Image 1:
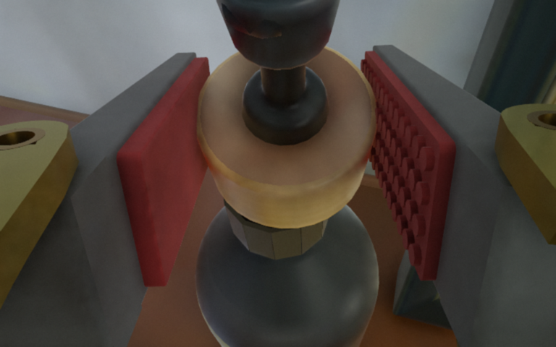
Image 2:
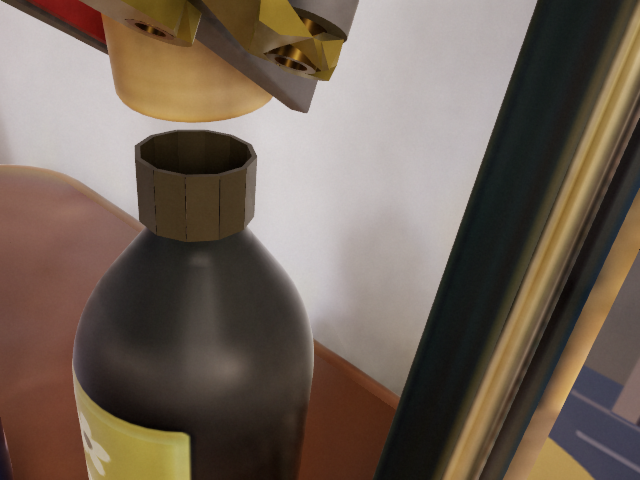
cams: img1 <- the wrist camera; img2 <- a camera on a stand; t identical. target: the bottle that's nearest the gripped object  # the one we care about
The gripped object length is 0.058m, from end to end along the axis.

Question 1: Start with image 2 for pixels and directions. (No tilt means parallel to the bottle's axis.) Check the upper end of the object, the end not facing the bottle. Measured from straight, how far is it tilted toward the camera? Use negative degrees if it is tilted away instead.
7°
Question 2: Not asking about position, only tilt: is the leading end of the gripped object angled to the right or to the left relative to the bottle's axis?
Right
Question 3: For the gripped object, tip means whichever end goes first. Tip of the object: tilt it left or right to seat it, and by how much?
Left by 4°
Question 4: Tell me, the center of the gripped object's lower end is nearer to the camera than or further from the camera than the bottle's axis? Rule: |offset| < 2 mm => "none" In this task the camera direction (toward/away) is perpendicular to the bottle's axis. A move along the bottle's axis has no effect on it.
Nearer
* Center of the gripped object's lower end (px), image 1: (287, 157)
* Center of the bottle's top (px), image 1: (275, 182)
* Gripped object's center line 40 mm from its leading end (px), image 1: (281, 46)
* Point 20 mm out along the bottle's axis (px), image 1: (270, 140)
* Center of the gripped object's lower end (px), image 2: (198, 87)
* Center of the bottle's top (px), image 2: (196, 151)
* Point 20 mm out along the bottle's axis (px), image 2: (195, 74)
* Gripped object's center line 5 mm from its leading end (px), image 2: (196, 67)
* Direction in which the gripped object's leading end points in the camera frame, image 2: [-0.06, 0.77, 0.63]
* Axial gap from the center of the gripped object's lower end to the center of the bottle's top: 18.8 mm
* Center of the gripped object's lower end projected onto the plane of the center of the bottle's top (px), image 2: (199, 161)
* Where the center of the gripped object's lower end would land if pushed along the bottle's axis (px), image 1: (290, 196)
